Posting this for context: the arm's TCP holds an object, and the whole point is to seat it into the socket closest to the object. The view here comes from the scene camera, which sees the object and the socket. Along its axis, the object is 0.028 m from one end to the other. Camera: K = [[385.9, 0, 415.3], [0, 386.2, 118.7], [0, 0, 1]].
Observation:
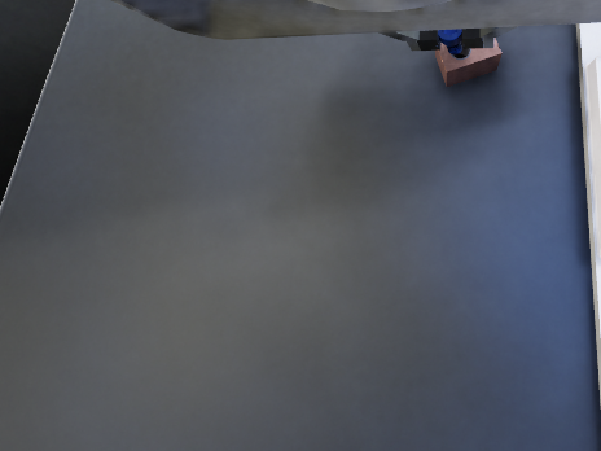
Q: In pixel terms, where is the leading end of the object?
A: (455,48)
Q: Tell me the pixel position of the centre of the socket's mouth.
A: (460,50)
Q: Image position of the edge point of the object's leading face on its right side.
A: (463,48)
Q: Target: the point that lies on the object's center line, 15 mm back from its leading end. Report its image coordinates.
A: (453,37)
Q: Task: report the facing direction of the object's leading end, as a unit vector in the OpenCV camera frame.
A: [0.17, 0.17, 0.97]
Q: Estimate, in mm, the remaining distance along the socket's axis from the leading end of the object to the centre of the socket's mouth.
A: 2 mm
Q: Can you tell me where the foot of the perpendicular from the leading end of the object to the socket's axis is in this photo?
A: (460,48)
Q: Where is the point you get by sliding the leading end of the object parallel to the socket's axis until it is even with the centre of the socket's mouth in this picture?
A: (455,49)
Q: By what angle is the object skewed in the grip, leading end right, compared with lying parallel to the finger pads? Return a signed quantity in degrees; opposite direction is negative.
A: 0
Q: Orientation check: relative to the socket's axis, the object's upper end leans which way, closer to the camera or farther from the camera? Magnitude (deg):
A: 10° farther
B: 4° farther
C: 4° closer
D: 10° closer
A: C
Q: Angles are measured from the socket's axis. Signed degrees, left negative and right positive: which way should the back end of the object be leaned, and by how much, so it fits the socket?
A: +5°
